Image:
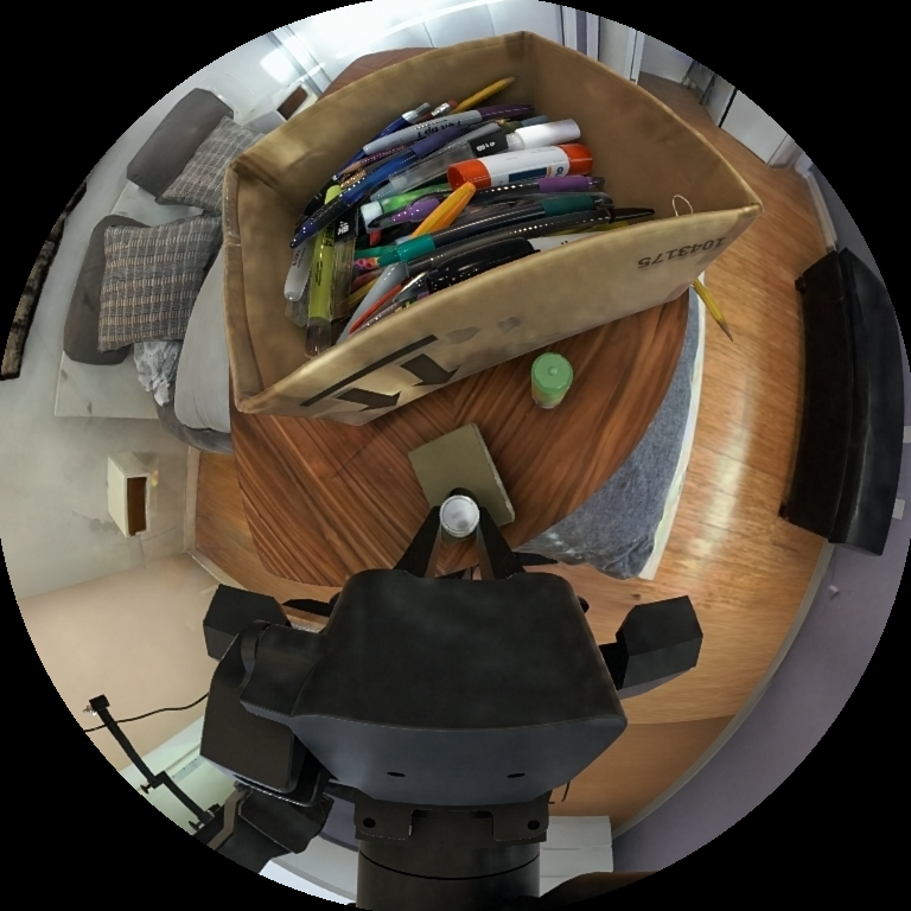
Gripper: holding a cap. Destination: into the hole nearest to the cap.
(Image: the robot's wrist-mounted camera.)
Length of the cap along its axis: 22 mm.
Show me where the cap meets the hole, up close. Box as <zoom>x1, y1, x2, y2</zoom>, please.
<zoom>400, 430, 520, 550</zoom>
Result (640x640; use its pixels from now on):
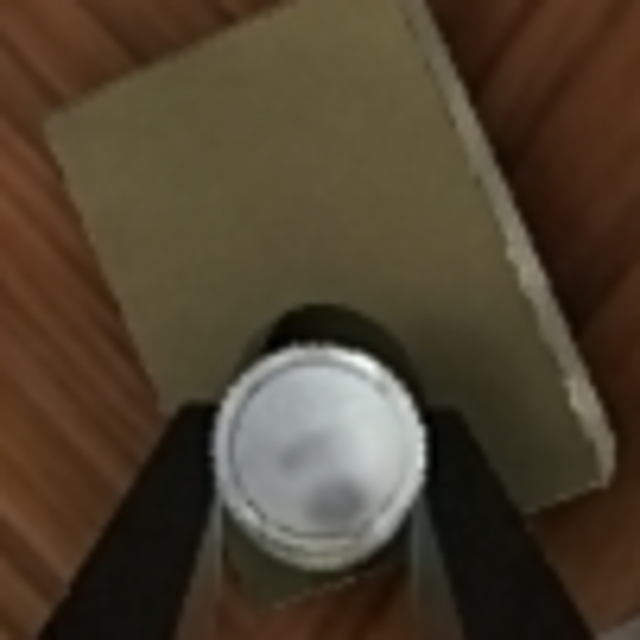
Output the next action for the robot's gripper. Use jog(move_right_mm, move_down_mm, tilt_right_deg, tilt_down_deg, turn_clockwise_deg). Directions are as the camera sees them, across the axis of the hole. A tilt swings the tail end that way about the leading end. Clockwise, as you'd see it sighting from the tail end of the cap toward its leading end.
jog(-0.5, -6.6, -12, 20, 0)
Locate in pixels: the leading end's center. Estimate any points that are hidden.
x=319, y=477
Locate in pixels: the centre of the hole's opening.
x=325, y=403
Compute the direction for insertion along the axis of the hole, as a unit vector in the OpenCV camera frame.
[0.21, -0.04, 0.98]
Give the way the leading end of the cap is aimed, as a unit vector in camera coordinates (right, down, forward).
[0.00, 0.30, 0.95]
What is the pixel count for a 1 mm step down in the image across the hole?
9.3
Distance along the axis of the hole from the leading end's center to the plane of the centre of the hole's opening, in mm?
5.6 mm
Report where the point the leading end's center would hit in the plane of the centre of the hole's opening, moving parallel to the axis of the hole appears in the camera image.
x=330, y=465
